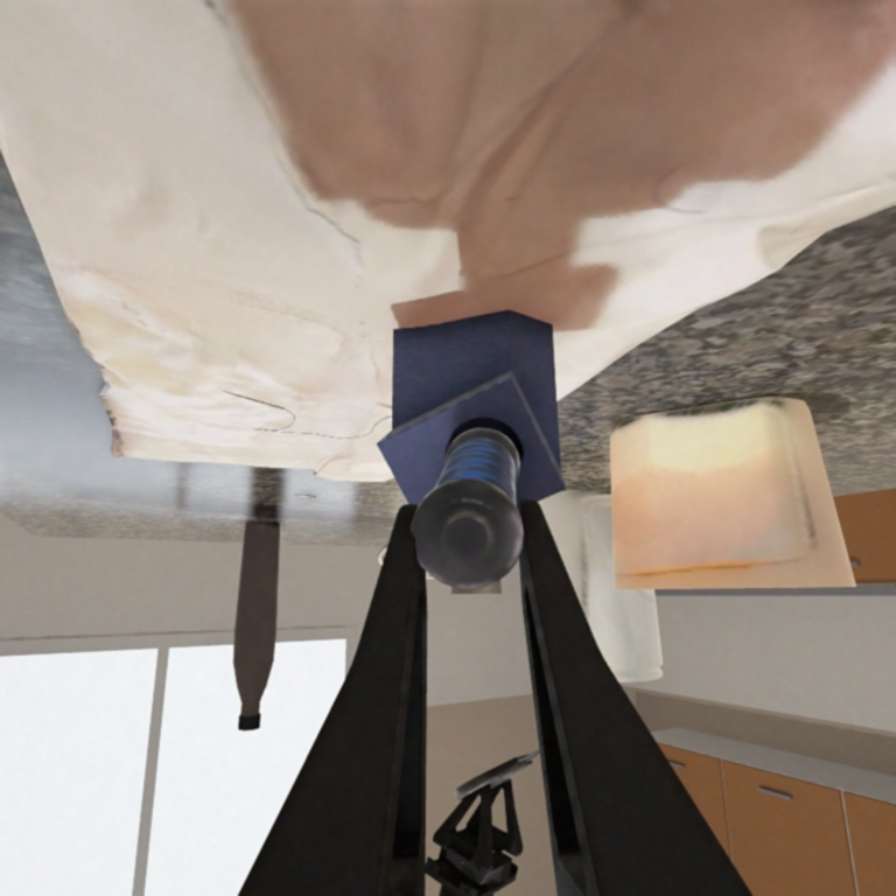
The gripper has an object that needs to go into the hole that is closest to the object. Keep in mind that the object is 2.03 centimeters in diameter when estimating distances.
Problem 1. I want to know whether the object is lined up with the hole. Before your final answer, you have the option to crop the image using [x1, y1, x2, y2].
[360, 310, 600, 550]
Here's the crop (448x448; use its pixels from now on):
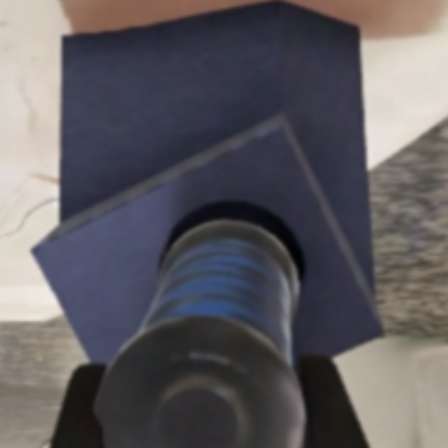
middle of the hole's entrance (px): (231, 273)
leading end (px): (228, 287)
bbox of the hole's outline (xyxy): [157, 200, 306, 344]
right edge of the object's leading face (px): (298, 288)
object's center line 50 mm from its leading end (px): (203, 399)
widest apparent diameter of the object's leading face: 139 px
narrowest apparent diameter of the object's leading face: 134 px
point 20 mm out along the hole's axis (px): (222, 305)
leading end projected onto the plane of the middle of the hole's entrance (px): (235, 260)
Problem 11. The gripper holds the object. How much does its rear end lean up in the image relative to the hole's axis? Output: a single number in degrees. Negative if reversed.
1
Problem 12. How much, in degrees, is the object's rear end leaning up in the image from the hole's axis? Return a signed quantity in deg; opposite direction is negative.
1
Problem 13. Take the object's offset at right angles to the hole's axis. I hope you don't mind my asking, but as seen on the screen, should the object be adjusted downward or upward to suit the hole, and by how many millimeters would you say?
Downward, 2.1 mm
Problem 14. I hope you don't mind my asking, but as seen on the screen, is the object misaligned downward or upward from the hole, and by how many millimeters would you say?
Upward, 2.1 mm
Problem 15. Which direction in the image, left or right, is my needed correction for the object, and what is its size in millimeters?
Left, 0.6 mm
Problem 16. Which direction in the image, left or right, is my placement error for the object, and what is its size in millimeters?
Right, 0.6 mm
